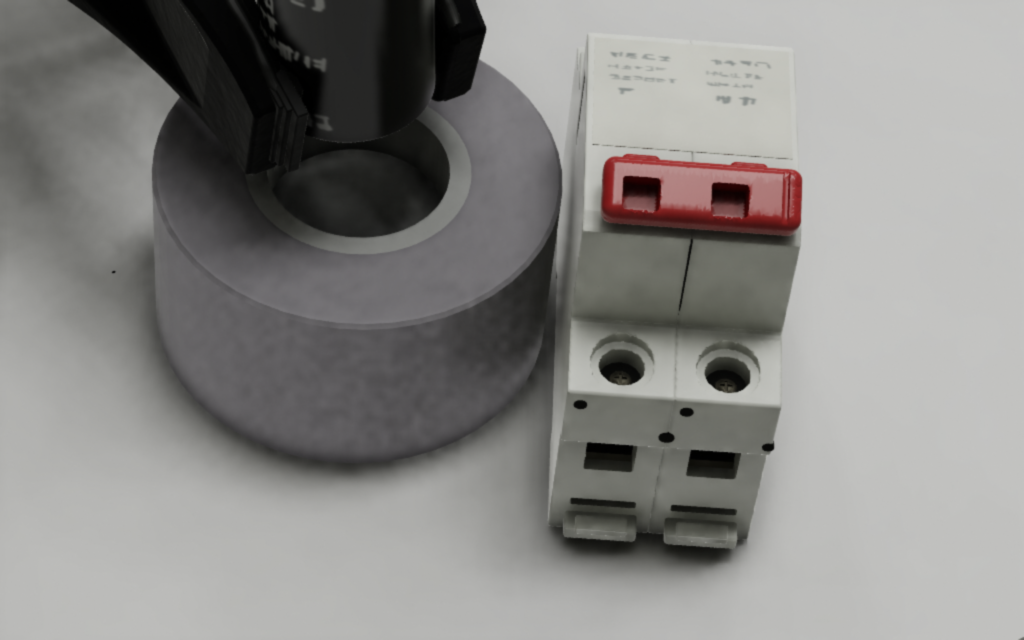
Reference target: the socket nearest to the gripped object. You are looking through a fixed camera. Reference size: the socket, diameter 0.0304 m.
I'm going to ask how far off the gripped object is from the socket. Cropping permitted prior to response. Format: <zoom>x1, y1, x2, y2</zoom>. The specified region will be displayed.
<zoom>160, 0, 570, 410</zoom>
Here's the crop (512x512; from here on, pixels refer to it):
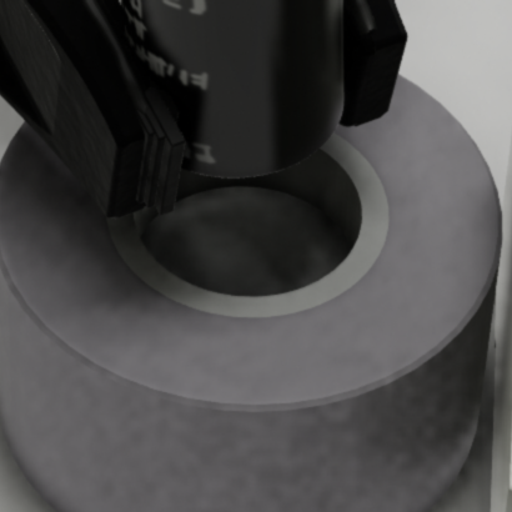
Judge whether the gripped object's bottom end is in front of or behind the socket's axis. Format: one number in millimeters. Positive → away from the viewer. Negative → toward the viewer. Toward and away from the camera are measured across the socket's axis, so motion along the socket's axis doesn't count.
1.1
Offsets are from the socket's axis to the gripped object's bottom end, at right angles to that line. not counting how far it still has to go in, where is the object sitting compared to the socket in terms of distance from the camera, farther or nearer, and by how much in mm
farther, 1.1 mm
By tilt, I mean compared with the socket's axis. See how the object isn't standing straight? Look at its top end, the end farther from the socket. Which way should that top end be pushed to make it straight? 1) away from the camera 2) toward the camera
2
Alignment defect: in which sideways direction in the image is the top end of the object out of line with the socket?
Left
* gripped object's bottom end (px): [236, 108]
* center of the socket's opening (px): [247, 210]
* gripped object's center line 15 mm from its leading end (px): [233, 22]
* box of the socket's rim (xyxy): [133, 128, 361, 296]
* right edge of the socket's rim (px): [362, 216]
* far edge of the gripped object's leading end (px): [240, 34]
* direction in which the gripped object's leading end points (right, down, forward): [-0.01, 0.66, 0.75]
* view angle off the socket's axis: 43°
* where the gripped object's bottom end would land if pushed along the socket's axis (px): [232, 203]
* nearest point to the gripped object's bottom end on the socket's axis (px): [252, 115]
